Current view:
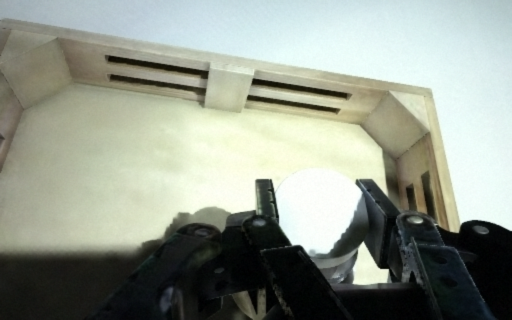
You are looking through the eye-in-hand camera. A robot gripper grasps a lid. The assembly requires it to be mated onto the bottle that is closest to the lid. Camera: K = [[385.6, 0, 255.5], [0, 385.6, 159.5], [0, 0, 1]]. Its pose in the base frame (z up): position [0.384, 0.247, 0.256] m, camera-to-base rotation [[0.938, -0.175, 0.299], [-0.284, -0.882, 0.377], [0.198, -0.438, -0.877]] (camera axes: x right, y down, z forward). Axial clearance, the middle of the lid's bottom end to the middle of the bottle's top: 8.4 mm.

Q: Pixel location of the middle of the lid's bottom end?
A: (316, 220)
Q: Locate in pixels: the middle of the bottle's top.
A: (321, 242)
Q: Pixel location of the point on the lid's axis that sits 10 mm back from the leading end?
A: (320, 211)
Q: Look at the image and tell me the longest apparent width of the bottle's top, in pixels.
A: 83
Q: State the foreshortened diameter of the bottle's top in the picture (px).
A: 72
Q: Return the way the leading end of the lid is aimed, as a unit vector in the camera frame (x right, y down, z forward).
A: [-0.02, 0.52, 0.86]
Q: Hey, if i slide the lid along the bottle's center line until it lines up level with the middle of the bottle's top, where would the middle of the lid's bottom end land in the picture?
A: (310, 226)
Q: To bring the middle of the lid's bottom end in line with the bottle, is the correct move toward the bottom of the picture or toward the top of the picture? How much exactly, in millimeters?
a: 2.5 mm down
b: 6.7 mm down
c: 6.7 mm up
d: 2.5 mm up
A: b
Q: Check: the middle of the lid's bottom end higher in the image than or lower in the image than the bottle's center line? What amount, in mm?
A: 6.7 mm higher
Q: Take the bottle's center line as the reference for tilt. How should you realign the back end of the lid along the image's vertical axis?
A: Tilt it down
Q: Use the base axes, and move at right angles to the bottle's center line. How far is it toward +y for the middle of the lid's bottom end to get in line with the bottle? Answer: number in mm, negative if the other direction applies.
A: -7.8
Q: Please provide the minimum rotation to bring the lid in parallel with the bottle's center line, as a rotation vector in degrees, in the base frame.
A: [7, 8, 0]
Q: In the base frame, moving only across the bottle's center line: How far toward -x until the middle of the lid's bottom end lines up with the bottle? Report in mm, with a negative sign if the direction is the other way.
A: -2.6
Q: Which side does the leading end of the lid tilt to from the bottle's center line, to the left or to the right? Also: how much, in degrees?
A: 10 degrees right
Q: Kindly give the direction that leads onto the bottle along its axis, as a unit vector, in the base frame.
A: [0.00, 0.00, -1.00]
